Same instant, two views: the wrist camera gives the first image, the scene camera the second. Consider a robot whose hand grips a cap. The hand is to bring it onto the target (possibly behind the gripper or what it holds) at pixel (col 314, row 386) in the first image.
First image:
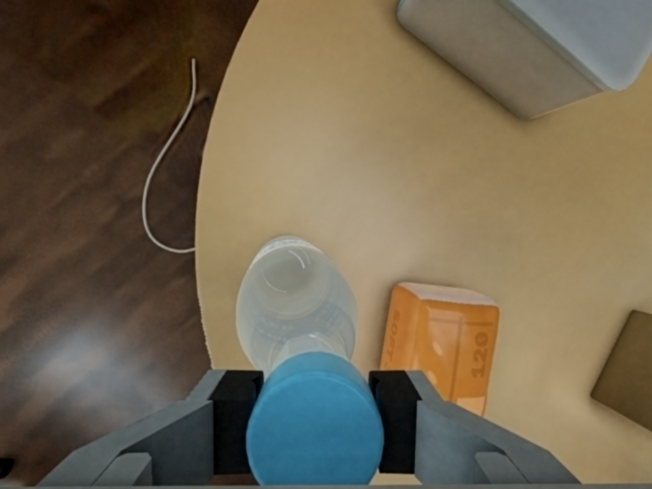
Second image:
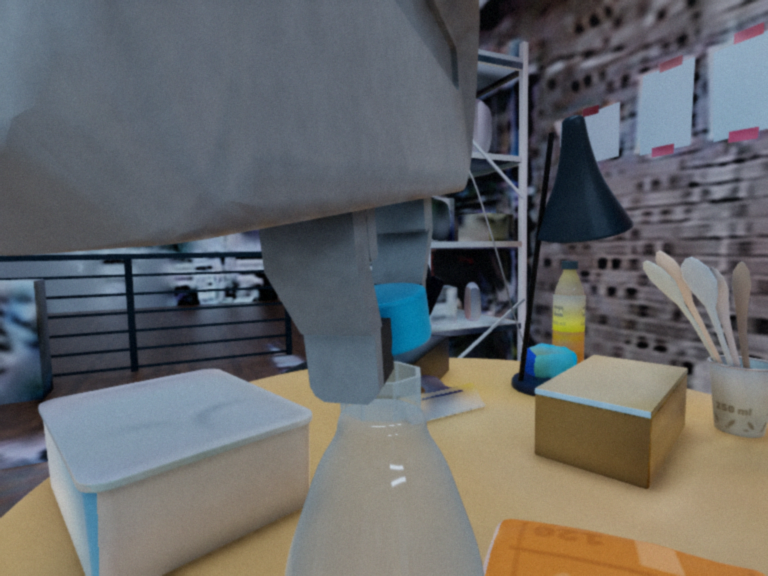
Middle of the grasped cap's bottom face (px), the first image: (315, 407)
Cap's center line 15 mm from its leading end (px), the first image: (315, 443)
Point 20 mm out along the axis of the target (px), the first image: (324, 433)
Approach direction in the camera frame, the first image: [-0.16, -0.09, 0.98]
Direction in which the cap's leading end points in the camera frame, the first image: [-0.03, 0.02, 1.00]
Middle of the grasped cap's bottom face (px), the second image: (380, 342)
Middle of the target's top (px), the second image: (381, 371)
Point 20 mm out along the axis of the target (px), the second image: (380, 306)
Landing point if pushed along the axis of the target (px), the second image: (381, 372)
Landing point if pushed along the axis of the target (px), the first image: (311, 387)
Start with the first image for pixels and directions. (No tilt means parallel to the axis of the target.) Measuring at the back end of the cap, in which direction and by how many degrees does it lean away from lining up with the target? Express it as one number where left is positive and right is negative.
+6.2°
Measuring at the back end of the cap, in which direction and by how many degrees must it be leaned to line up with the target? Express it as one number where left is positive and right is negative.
-6.2°
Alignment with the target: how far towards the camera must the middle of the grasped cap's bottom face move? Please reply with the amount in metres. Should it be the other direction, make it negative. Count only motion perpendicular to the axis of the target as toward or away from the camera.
0.000
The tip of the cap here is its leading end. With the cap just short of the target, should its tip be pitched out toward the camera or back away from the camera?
Out toward the camera
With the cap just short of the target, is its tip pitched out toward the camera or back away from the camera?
Back away from the camera
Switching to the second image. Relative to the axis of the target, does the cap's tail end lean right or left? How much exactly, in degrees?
Left, 7.8 degrees
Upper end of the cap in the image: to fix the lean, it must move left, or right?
right
